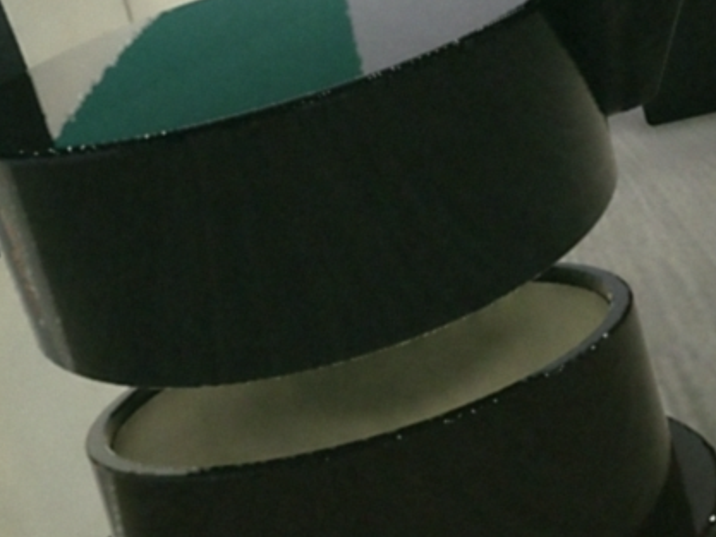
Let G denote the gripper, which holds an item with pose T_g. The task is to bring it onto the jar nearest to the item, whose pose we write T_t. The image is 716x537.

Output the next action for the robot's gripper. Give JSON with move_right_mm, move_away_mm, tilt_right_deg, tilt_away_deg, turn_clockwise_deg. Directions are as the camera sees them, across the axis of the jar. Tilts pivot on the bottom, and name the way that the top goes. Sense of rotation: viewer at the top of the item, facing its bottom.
{"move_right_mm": 0.0, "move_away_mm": -5.4, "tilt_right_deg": 0, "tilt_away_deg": 13, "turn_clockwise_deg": 0}
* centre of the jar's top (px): (354, 350)
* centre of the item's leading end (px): (318, 224)
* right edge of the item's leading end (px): (600, 140)
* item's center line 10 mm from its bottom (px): (282, 102)
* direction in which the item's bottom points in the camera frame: [0.26, 0.92, 0.29]
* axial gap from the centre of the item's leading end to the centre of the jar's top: 8.8 mm
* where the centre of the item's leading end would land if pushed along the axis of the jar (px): (349, 332)
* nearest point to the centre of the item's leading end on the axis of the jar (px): (321, 234)
